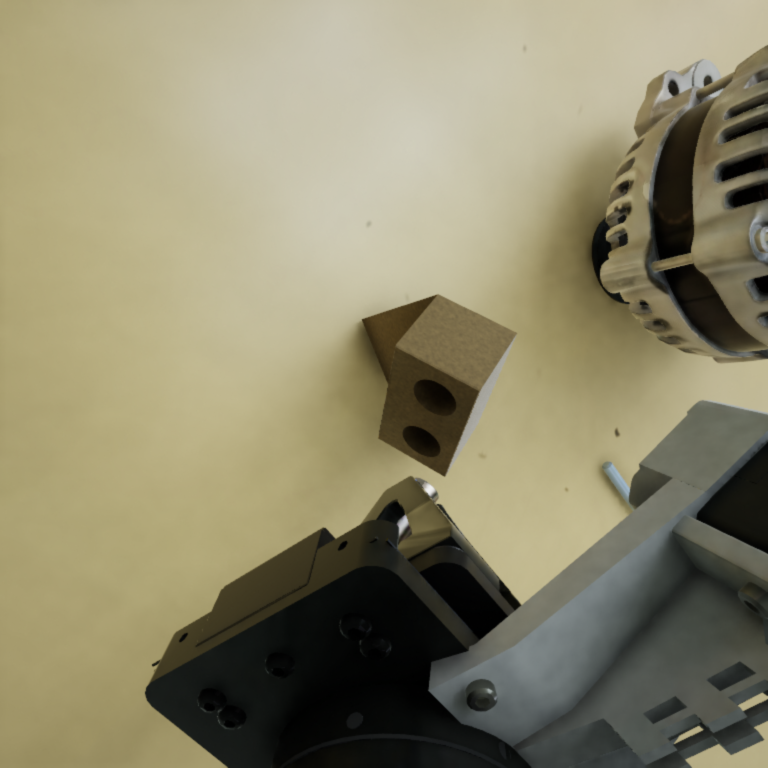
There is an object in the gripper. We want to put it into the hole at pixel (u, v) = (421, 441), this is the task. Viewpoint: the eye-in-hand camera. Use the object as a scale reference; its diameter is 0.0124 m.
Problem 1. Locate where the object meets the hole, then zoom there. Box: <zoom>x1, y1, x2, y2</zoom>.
<zoom>390, 400, 550, 560</zoom>
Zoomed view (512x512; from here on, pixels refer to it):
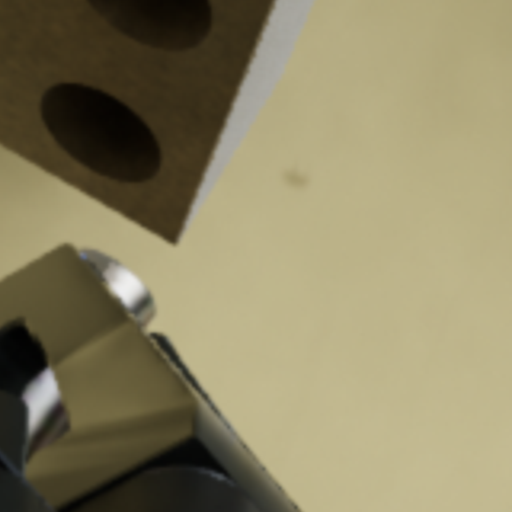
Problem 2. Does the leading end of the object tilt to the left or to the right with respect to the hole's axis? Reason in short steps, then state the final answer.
Leading end at (115,281)
10 mm back along its center line: (66,345)
If it were straight, that would be at (74,345)
The difference has a component of 6.4 px to the left
At about 8.7 px/mm, that's 6.4 / 8.7 = 0.7 mm
Its tail end leans asin(0.7 / 10) = 4° that way, so its leading end points to the right
Final answer: Right
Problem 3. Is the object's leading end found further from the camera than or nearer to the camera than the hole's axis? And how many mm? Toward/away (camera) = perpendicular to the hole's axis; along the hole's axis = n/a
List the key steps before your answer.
Leading end at (115,281), hole at (100,133)
Gap along the axis ≈ 14.9 mm
Pushed straight in, it lands at (172,191)
Its miss has a component of 7.7 px further from the camera
Scale that way ≈ 4.29 px/mm
Offset = 7.7 / 4.29 = 1.8 mm
Final answer: Further, 1.8 mm
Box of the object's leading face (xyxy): [72, 245, 159, 316]
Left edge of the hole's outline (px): (42,95)
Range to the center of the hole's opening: 22.5 cm
